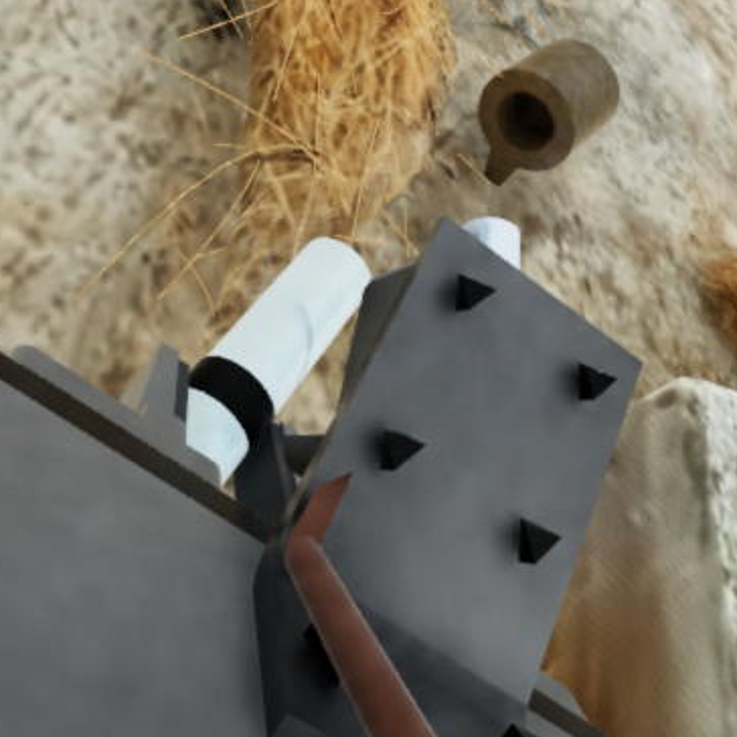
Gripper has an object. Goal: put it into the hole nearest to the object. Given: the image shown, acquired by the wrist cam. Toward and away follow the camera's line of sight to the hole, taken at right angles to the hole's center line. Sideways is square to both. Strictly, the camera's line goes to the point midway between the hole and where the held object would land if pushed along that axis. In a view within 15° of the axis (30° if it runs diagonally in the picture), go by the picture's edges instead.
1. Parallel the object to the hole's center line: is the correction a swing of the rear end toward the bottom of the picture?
No

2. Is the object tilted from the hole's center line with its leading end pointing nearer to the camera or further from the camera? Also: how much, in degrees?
0 deg

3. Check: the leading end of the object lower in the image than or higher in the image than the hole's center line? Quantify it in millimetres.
Lower, 2.0 mm

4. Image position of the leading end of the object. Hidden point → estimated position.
(337, 268)

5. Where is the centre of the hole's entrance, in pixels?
(524, 121)

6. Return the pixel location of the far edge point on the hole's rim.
(503, 137)

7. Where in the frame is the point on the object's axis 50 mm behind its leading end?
(211, 420)

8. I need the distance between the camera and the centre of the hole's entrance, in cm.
28.8 cm

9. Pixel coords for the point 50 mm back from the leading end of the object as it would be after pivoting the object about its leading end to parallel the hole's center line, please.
(181, 385)

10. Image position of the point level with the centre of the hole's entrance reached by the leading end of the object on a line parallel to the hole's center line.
(527, 126)

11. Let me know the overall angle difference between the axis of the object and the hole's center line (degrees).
11 deg
